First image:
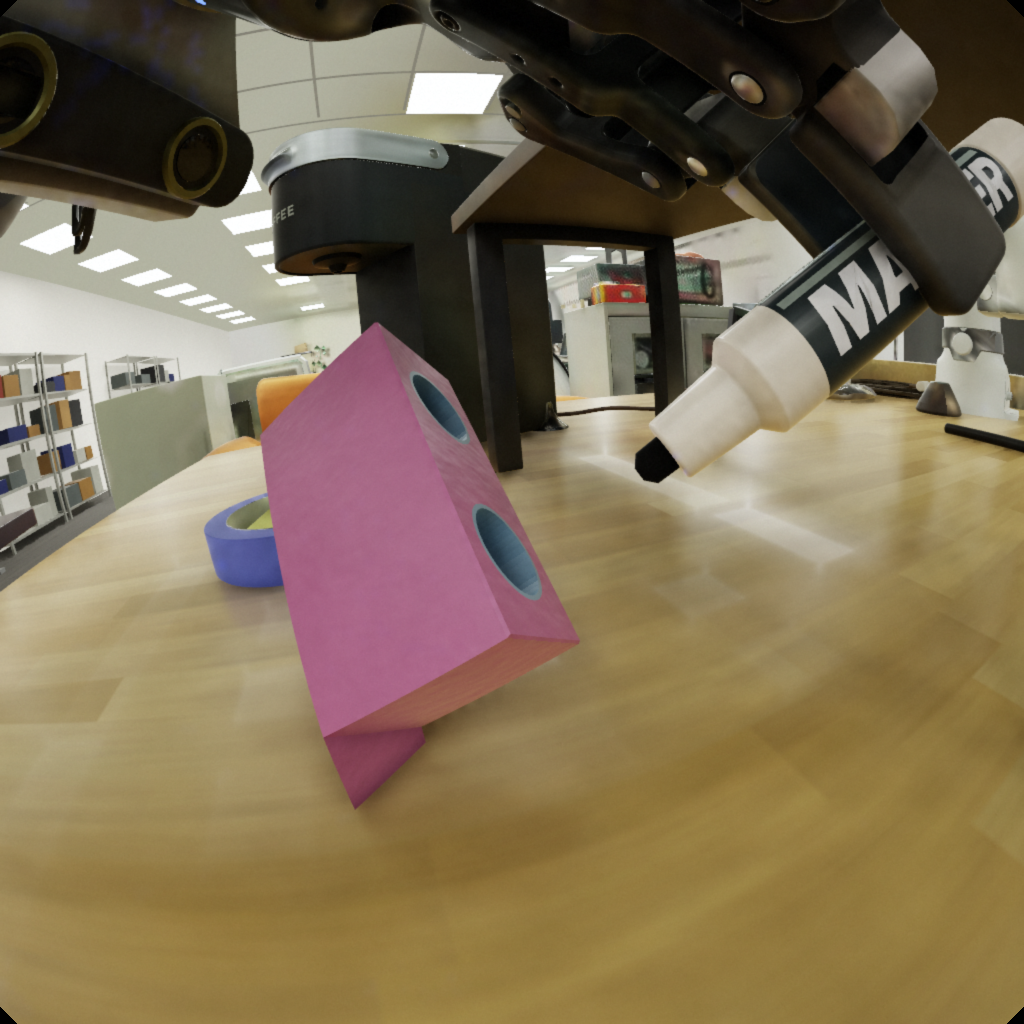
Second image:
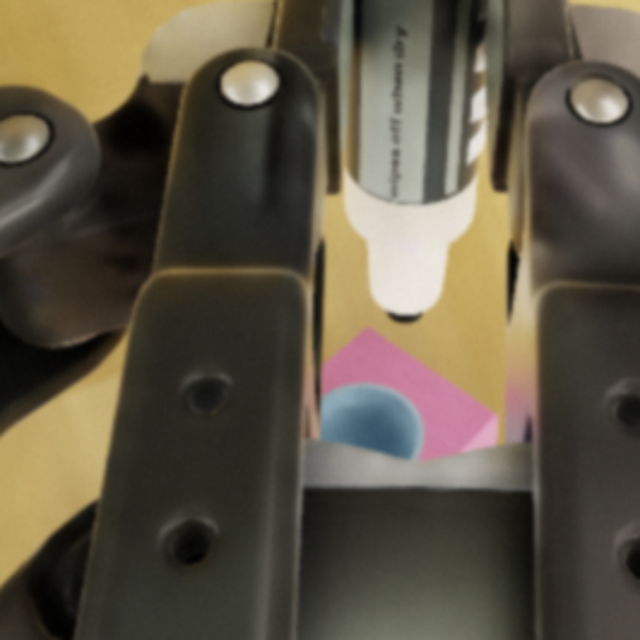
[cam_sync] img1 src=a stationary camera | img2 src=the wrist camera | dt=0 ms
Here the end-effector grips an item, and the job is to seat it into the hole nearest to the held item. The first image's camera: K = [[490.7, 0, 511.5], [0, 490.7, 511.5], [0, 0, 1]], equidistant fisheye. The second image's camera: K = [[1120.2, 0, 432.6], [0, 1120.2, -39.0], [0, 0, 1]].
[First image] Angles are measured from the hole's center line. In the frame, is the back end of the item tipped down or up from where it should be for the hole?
up
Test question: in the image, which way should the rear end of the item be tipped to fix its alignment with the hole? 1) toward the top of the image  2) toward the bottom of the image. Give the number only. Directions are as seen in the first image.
2
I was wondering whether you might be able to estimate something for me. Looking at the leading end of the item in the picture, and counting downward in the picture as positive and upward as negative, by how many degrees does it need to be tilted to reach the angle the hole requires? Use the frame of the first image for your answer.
-3.5°
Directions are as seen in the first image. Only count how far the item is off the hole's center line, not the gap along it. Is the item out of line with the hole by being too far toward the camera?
Yes
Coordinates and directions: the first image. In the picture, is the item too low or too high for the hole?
It's too low in the picture.
